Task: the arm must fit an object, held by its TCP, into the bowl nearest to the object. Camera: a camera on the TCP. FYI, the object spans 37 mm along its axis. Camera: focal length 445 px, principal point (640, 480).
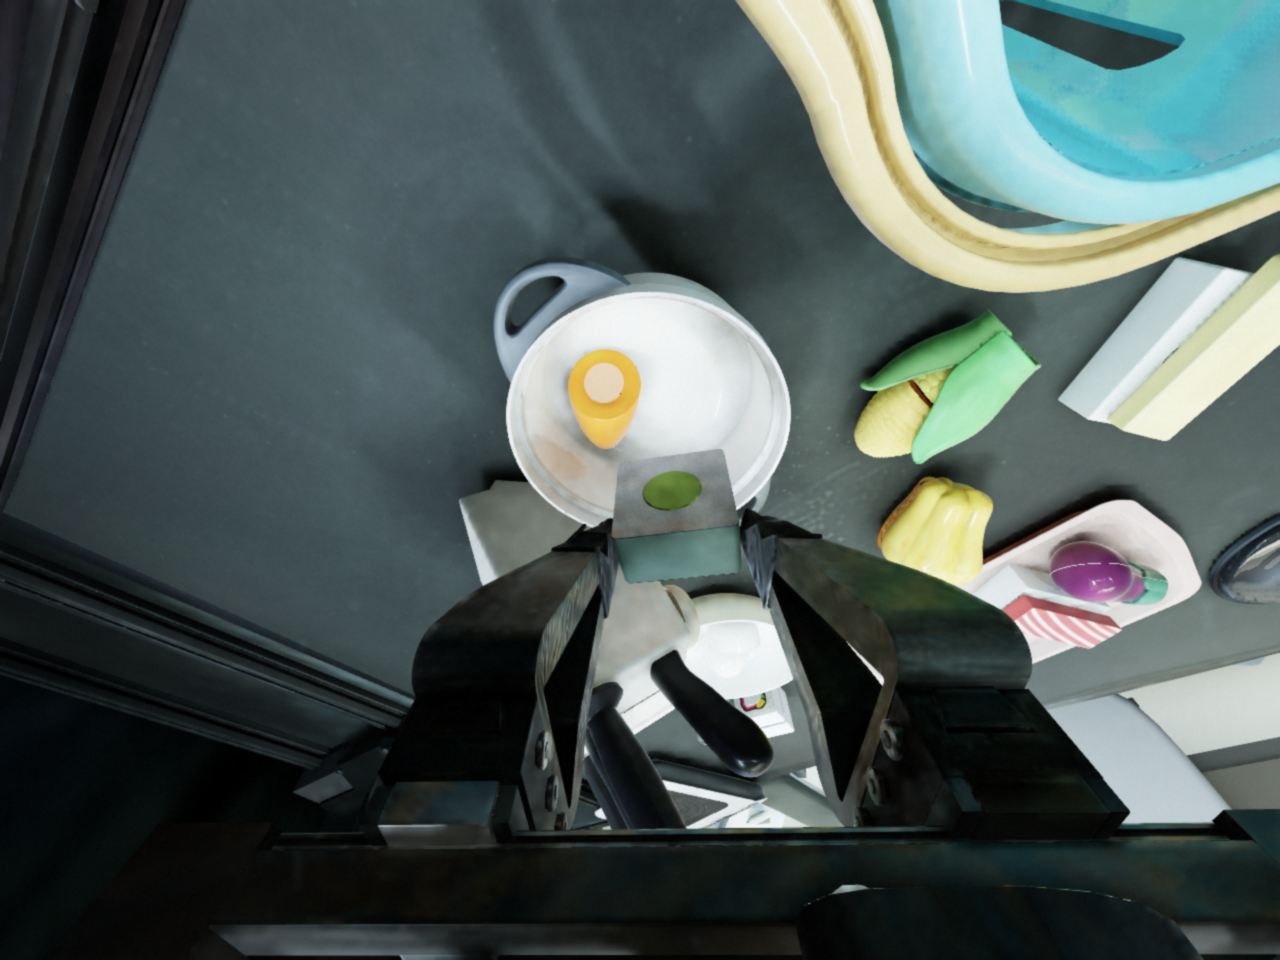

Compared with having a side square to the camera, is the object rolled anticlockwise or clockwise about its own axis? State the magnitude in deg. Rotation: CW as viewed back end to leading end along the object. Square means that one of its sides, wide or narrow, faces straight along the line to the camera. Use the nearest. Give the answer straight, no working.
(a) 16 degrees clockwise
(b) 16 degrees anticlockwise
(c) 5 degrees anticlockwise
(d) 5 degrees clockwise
c
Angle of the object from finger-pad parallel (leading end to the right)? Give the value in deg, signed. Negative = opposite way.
1
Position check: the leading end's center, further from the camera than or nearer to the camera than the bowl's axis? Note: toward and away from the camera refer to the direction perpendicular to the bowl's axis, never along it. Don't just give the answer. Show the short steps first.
Leading end at (673, 478), bowl at (648, 437)
Gap along the axis ≈ 29.5 mm
Pushed straight in, it lands at (670, 434)
Its miss has a component of 2.9 px nearer to the camera
Scale that way ≈ 2.05 px/mm
Offset = 2.9 / 2.05 = 1.4 mm
Answer: nearer
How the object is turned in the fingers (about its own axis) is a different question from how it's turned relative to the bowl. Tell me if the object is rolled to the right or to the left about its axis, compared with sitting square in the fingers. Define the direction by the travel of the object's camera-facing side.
left
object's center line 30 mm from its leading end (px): (677, 539)
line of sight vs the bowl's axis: 33 degrees
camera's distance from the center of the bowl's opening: 18.5 cm
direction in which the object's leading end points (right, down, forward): [0.02, -0.63, 0.78]
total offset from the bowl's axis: 9.5 mm
